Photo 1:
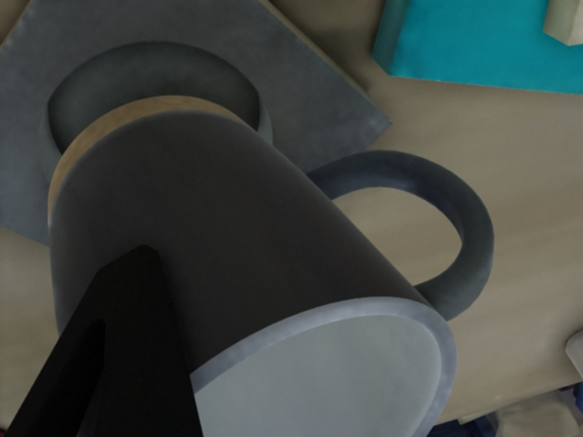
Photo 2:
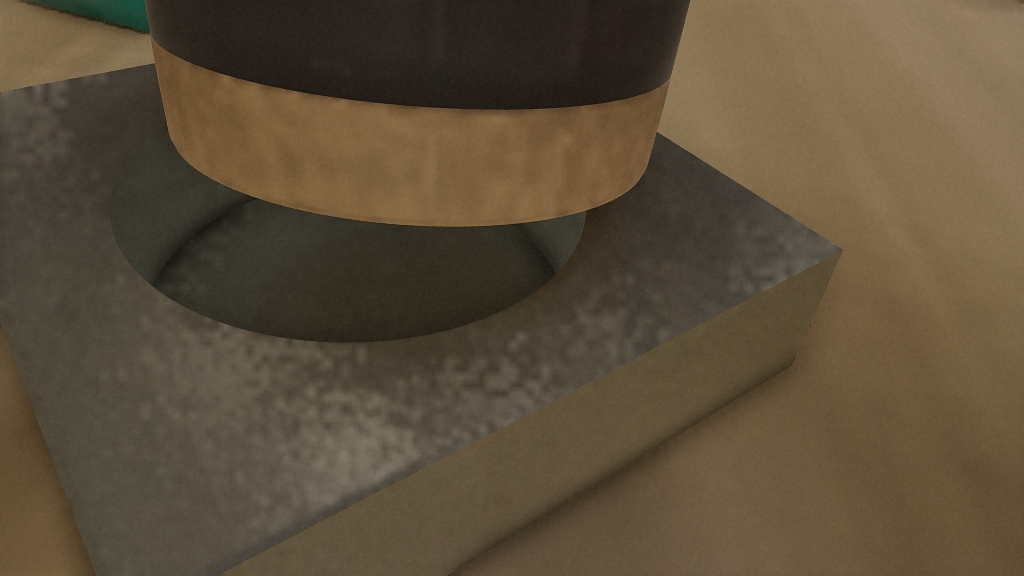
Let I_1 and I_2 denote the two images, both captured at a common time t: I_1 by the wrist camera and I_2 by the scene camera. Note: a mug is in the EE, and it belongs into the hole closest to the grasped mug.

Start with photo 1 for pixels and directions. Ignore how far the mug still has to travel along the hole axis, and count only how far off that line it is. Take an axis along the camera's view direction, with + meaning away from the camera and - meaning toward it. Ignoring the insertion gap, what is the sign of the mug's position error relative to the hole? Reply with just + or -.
+
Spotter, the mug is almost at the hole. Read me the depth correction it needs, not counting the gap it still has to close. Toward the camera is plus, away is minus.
+10 mm
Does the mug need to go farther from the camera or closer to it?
Closer to the camera, by 10 mm.
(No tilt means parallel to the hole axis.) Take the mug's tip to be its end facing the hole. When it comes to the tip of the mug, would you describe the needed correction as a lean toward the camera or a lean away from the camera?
Toward
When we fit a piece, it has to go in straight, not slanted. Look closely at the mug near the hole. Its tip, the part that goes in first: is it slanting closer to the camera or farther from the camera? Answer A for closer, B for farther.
B
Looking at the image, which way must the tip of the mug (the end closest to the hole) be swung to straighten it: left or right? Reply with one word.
right
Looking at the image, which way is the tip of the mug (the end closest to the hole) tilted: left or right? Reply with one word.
left
